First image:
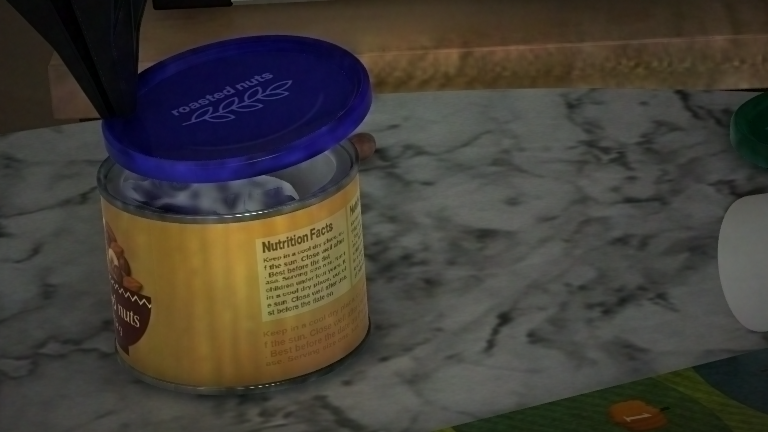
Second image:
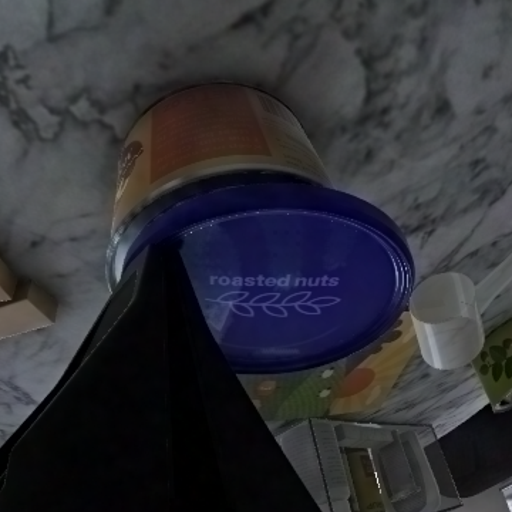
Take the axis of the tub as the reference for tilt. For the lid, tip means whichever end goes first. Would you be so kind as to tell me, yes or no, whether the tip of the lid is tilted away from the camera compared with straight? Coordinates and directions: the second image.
No
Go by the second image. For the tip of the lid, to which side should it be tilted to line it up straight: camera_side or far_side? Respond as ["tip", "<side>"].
["tip", "far_side"]
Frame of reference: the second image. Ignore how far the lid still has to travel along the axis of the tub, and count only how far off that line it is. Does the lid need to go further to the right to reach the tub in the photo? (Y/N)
N
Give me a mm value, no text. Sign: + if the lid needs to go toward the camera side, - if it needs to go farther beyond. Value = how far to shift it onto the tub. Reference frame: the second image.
-3.7
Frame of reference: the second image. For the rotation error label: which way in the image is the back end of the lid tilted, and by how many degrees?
Left, 9°
